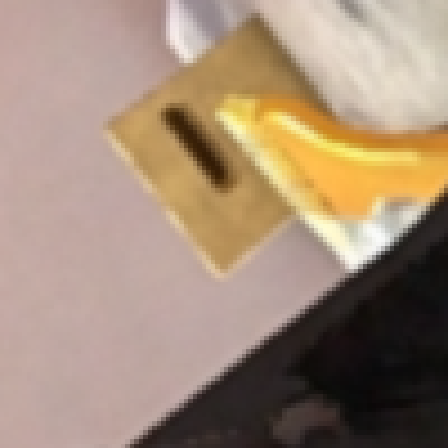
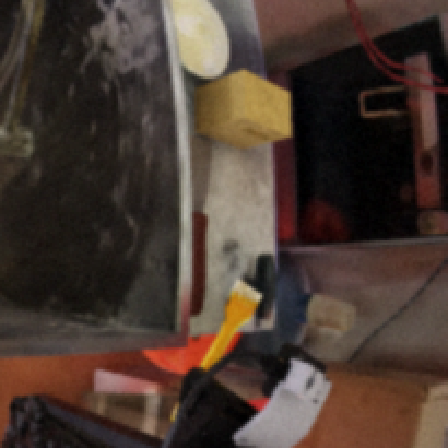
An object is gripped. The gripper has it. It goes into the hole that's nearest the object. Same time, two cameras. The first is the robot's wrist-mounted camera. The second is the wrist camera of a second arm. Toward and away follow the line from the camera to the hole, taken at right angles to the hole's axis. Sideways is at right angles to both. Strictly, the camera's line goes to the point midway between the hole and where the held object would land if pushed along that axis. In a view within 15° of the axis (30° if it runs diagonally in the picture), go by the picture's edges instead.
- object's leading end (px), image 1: (267, 156)
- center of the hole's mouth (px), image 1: (201, 146)
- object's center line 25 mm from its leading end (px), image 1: (334, 160)
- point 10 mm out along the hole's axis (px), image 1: (205, 146)
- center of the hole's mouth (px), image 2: (257, 134)
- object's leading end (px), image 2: (249, 287)
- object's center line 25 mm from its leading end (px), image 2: (236, 314)
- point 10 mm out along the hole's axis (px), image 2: (257, 145)
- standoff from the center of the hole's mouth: 129.0 mm
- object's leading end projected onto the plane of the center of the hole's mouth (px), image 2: (257, 133)
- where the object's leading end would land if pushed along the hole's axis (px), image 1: (199, 154)
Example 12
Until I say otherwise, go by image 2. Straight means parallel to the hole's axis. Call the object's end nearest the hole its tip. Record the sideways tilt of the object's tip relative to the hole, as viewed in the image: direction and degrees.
Right, 21.4°
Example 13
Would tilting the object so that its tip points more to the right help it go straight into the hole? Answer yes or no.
no
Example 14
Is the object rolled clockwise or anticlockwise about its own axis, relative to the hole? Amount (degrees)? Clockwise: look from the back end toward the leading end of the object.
anticlockwise, 6.2°
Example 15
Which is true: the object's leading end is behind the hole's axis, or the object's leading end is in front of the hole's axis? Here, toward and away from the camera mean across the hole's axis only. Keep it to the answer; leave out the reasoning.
in front
